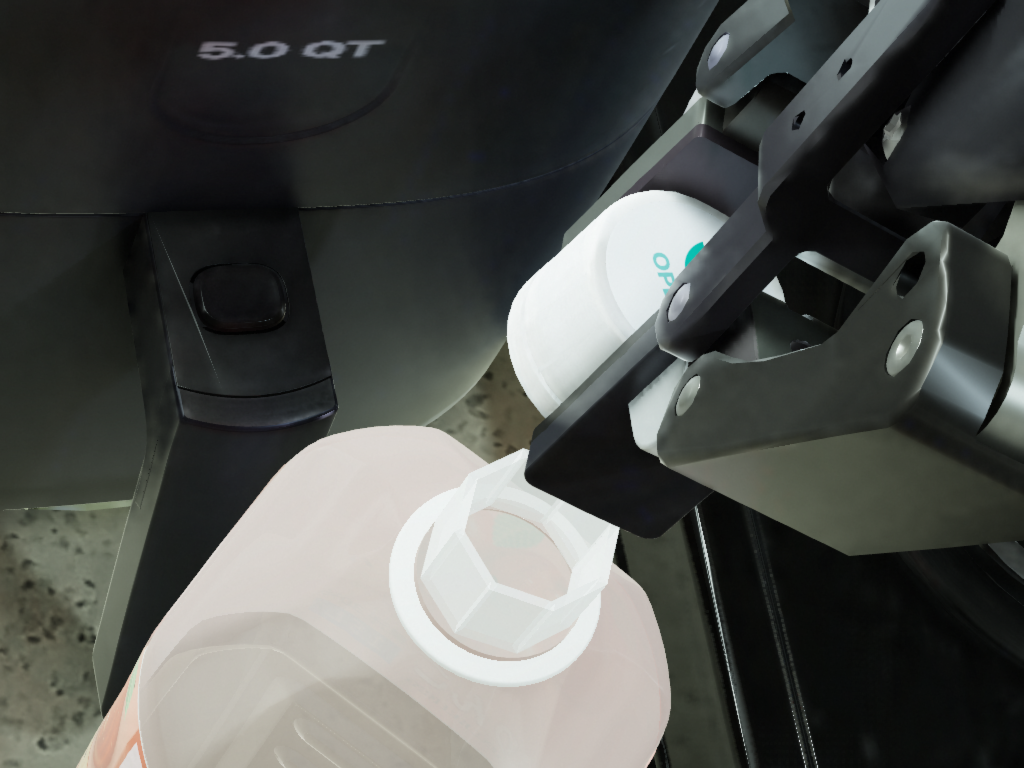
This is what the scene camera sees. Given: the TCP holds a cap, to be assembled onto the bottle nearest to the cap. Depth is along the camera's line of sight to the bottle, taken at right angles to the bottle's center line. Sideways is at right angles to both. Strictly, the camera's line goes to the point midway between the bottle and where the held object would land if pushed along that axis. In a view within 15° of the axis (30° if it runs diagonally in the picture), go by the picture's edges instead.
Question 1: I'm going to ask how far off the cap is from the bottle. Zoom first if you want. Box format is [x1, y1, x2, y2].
[290, 240, 810, 760]
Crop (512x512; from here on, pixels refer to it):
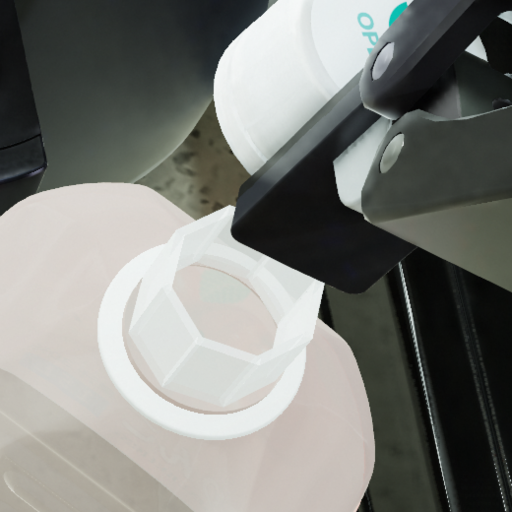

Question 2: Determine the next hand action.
Swing the cap's back end 5° left and 11° towards the camera, pivoting on its bottom. Shift the cap 6.7 mm right and 7.1 mm towards the camera. Then guide it straight on.

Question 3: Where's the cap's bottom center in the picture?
(312, 121)

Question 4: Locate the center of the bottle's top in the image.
(244, 283)

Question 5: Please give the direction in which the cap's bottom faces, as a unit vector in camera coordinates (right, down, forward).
[-0.48, 0.49, 0.73]

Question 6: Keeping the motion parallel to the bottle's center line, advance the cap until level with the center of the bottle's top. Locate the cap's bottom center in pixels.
(234, 222)

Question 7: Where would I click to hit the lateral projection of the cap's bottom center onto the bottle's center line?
(324, 186)
